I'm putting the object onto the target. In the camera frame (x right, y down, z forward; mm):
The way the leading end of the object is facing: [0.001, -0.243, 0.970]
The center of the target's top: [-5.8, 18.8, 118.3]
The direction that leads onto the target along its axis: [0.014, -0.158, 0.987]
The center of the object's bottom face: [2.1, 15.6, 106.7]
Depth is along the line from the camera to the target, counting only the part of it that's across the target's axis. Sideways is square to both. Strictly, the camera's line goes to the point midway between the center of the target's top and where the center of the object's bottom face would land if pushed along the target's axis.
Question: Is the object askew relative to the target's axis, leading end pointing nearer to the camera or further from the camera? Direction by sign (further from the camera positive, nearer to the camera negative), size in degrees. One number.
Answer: -5
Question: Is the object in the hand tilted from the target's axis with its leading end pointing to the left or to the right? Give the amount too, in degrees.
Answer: 1° left
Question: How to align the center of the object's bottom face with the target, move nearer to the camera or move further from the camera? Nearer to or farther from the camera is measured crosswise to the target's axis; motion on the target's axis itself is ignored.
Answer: Further
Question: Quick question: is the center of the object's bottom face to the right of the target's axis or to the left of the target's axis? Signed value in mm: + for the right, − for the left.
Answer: 8
